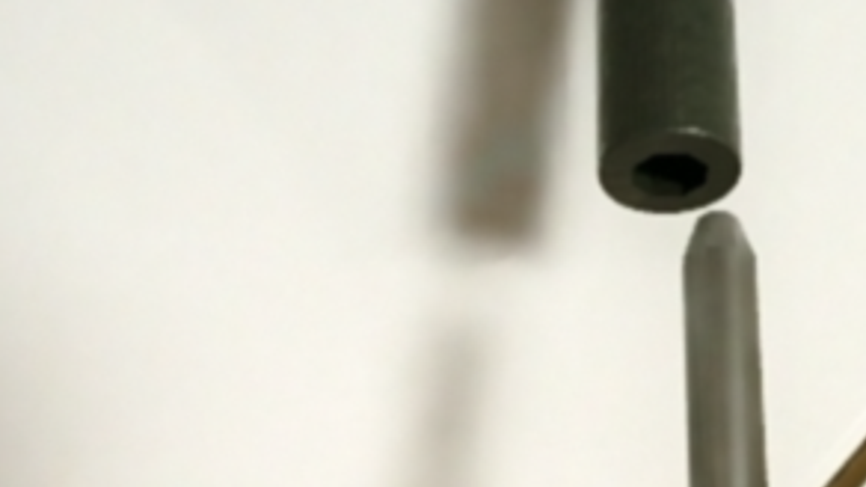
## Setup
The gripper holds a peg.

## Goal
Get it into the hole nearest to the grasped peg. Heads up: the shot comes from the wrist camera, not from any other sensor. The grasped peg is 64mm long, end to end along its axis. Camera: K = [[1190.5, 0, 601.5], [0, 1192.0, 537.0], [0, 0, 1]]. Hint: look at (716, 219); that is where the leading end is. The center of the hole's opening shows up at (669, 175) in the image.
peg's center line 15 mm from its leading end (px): (722, 358)
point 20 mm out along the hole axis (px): (675, 346)
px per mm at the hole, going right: 9.3
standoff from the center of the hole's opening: 0.0104 m
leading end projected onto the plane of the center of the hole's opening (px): (712, 128)
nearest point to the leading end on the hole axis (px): (672, 262)
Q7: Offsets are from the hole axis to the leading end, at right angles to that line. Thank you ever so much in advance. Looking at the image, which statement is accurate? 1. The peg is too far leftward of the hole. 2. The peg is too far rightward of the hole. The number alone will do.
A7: 2
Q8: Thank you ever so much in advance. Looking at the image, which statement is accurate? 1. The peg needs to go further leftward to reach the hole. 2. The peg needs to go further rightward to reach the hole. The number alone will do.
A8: 1
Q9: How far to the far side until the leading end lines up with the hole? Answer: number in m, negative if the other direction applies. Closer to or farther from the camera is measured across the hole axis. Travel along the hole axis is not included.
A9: 0.0079
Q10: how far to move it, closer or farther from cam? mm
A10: farther, 7.9 mm
